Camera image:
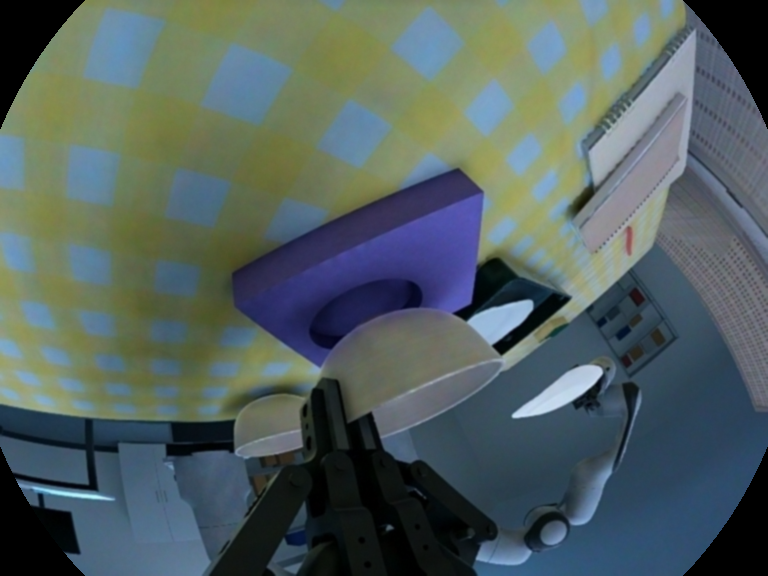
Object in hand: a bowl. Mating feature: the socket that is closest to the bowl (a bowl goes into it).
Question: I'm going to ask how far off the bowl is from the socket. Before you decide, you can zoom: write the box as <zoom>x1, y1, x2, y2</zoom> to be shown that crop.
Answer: <zoom>210, 220, 450, 460</zoom>
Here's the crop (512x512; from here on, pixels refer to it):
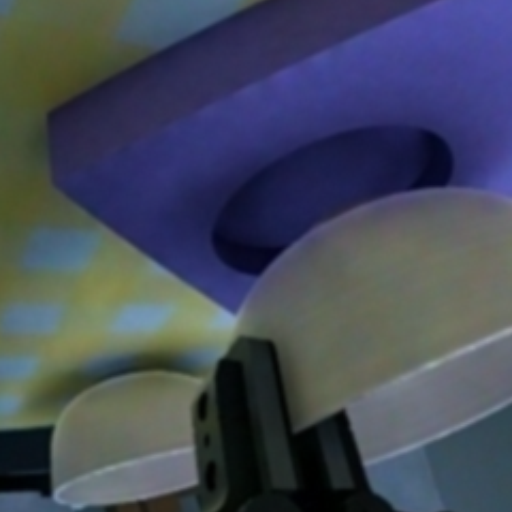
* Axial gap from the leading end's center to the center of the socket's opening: 15 mm
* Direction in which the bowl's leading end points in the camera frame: [-0.37, -0.74, 0.56]
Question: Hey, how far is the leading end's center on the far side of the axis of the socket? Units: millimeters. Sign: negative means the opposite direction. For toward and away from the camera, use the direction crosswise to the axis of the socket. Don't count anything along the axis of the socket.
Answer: -4
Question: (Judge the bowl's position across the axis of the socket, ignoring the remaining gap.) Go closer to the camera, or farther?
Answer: Farther.
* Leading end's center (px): (363, 238)
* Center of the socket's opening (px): (337, 211)
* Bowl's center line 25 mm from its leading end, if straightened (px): (395, 308)
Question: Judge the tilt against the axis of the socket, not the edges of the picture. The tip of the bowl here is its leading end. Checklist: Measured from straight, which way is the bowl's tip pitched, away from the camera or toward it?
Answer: The tip is pitched 2° away from the camera.
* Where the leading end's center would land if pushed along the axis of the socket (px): (346, 200)
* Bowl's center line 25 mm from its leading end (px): (395, 307)
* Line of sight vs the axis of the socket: 62°
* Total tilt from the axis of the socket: 2°
